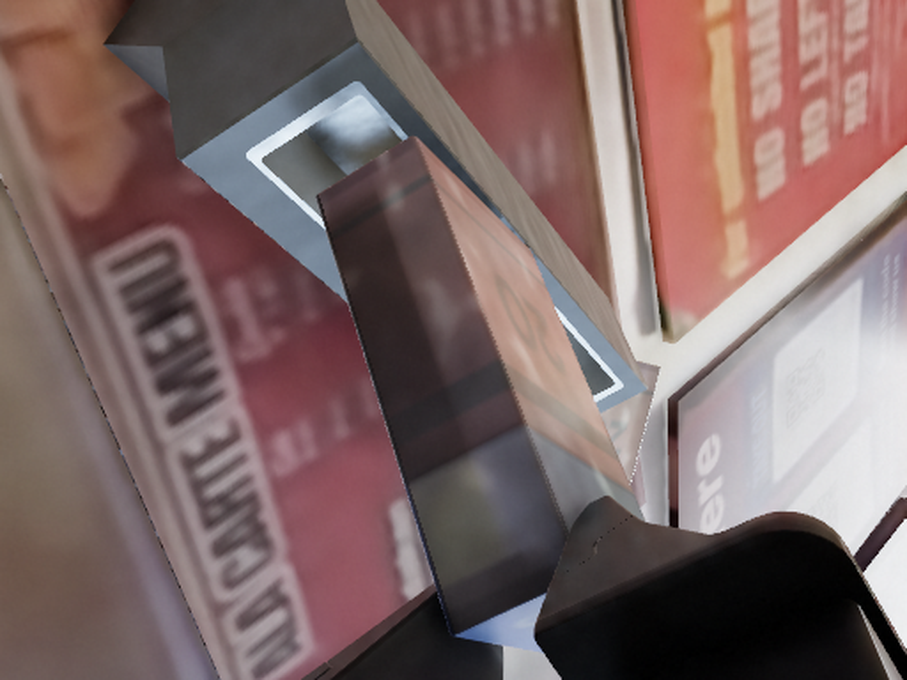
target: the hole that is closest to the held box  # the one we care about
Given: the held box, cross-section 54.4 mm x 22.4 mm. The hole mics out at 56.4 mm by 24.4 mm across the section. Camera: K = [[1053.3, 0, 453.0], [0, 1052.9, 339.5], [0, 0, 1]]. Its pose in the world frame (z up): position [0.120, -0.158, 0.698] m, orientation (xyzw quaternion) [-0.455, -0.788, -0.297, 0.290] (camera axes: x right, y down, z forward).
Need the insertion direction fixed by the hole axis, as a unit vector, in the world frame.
[-0.69, 0.00, -0.73]
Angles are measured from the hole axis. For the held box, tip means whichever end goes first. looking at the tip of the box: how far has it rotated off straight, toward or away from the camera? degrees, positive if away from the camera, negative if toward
-9°
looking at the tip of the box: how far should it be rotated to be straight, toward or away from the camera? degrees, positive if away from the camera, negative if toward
+9°
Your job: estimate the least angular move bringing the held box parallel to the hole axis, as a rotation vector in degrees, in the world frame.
[6, -2, -6]
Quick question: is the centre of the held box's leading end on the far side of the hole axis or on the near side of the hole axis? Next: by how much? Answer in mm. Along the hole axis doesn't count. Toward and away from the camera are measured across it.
near side, 2.7 mm
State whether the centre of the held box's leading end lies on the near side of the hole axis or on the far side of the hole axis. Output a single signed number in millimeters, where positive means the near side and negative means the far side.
2.7
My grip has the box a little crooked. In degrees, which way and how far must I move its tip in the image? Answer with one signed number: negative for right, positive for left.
-2°
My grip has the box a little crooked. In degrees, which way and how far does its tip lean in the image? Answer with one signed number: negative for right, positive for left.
2°
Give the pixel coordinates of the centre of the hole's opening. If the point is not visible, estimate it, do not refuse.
[386, 206]
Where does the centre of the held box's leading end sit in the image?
[432, 226]
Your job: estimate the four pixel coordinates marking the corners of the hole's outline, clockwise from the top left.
[258, 159], [360, 93], [495, 246], [407, 297]
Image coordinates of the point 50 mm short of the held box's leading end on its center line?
[512, 440]
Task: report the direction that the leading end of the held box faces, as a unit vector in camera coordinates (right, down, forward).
[-0.30, -0.83, 0.48]
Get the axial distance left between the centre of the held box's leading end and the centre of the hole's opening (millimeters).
12.0 mm
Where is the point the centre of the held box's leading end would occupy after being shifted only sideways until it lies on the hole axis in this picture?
[398, 246]
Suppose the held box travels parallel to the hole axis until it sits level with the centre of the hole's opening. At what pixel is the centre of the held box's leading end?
[419, 186]
